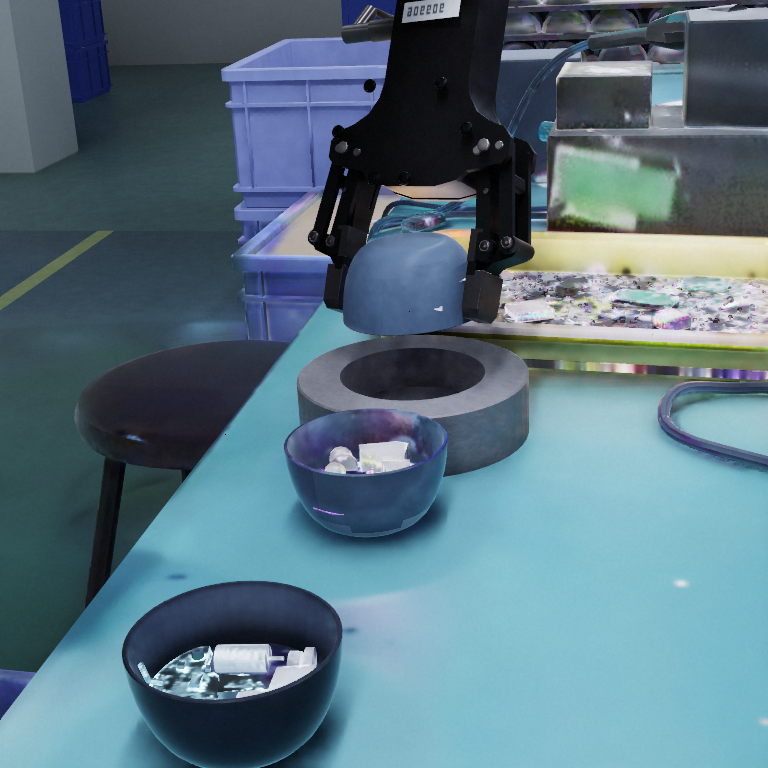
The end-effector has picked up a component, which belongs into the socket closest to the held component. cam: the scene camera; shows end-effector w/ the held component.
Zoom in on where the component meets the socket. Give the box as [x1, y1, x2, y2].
[260, 160, 550, 450]
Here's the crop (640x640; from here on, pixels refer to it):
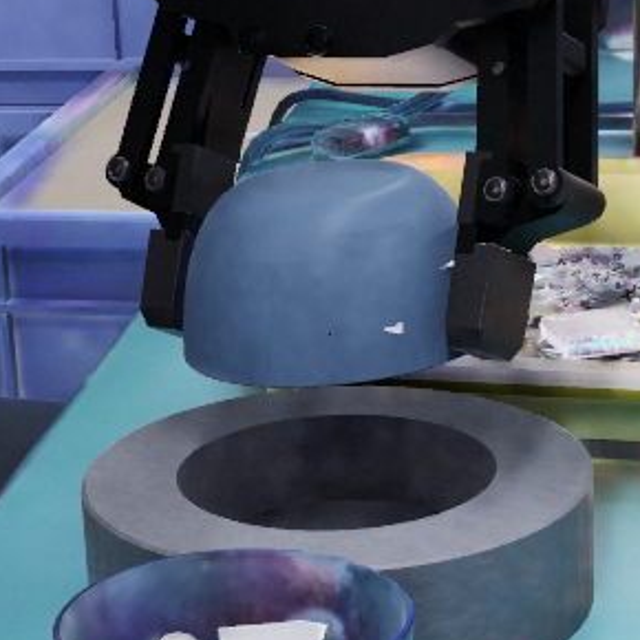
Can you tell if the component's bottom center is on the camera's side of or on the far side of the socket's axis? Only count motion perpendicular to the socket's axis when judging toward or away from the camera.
Far side
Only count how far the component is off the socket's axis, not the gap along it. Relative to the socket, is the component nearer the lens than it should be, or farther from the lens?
Farther
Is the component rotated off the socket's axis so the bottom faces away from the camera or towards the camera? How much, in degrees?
2° towards
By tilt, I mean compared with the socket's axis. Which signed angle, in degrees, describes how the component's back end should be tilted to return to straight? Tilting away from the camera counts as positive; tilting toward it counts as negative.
-2°
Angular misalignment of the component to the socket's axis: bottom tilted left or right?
Right
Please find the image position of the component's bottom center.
(340, 339)
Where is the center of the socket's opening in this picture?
(336, 469)
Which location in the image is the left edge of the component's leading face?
(184, 355)
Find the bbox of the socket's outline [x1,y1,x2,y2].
[176, 414, 496, 530]
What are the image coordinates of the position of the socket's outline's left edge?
(176, 476)
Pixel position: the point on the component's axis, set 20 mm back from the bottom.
(329, 240)
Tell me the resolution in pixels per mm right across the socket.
5.0
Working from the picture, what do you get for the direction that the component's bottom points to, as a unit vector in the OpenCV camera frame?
[0.11, 0.94, 0.33]
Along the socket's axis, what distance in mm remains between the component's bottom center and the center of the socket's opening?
26 mm
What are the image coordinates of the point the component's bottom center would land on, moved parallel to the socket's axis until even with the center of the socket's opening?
(345, 462)
